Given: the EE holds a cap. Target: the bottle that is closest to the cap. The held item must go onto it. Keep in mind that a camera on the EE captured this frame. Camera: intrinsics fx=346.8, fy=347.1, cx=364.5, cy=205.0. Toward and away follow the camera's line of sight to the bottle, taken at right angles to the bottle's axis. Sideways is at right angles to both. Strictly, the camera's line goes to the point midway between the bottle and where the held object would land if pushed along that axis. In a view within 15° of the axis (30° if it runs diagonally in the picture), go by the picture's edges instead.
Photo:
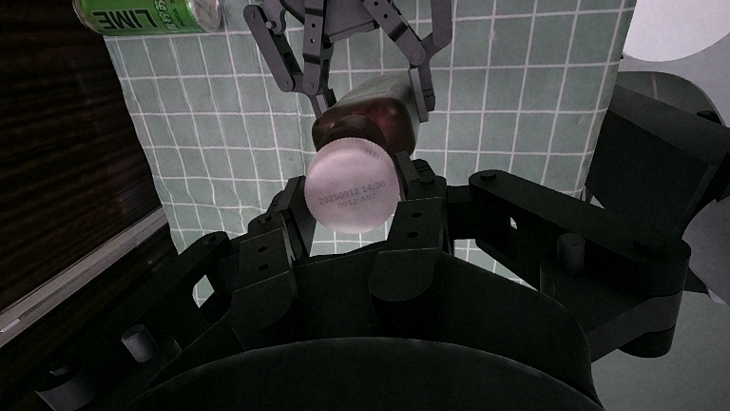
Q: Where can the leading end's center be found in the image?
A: (351, 180)

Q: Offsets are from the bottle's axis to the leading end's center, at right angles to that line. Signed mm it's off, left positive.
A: -7 mm

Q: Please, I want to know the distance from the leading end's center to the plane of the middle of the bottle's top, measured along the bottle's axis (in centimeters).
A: 2.2 cm

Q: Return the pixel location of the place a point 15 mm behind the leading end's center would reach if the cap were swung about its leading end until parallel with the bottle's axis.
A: (343, 194)

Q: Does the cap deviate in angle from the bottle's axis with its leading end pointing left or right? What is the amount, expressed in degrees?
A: left, 12.5°

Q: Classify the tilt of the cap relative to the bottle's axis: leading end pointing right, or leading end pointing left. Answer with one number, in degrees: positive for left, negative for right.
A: 12.5

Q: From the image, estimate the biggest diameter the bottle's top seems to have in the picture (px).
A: 67 px

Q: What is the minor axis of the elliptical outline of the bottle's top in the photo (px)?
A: 60 px

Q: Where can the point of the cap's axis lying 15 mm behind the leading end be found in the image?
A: (352, 195)

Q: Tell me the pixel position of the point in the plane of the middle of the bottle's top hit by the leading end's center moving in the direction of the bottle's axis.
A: (361, 163)

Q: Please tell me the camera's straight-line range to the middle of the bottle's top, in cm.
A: 18.2 cm

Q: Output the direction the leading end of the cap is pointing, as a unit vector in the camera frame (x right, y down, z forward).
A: [-0.05, -0.49, 0.87]

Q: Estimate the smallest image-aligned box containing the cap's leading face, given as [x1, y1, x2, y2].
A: [306, 136, 396, 218]

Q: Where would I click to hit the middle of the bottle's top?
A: (348, 159)

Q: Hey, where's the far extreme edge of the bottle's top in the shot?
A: (333, 184)

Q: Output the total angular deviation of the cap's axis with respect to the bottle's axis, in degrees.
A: 14.1°
